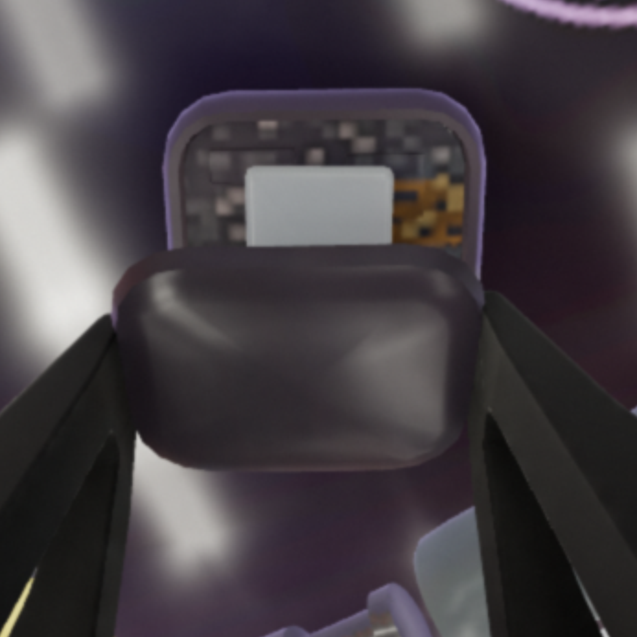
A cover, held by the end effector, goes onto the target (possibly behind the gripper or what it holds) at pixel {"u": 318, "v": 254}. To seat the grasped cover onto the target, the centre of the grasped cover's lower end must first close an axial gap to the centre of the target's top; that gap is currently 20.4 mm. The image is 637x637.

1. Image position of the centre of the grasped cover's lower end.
(298, 361)
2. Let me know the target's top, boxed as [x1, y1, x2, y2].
[243, 170, 395, 331]
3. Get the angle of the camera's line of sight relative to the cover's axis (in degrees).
44
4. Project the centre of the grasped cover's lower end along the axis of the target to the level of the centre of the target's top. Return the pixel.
(302, 285)
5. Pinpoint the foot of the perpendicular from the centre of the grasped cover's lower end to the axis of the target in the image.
(317, 326)
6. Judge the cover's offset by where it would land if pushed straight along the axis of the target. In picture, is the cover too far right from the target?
No
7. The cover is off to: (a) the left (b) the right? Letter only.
a
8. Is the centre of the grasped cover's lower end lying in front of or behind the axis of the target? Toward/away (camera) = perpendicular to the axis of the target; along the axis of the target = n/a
behind
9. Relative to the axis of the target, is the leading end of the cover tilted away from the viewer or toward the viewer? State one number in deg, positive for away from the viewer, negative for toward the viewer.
-13
